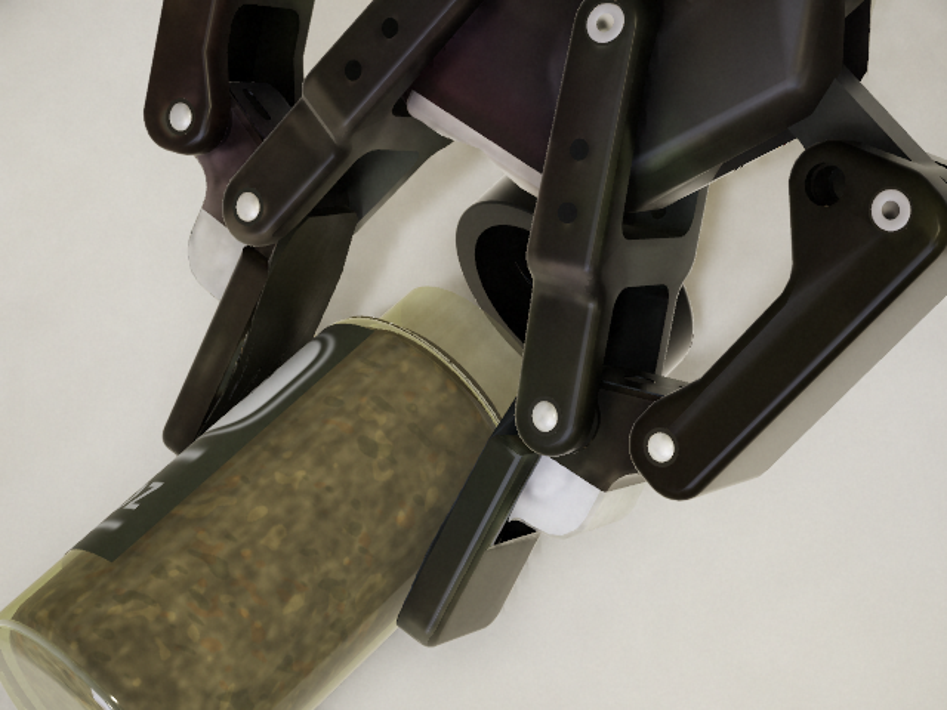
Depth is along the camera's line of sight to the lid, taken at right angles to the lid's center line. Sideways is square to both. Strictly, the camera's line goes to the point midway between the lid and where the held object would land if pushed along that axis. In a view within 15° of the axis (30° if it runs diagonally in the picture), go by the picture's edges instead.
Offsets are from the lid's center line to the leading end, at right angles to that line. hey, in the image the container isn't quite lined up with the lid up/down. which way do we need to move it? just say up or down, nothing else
down

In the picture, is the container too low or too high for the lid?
It's too high in the picture.

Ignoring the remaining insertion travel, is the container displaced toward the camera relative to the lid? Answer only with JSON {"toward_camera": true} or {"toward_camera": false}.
{"toward_camera": true}

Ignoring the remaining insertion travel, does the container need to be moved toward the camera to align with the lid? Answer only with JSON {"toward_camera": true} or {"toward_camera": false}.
{"toward_camera": false}

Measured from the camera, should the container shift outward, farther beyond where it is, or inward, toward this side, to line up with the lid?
Outward
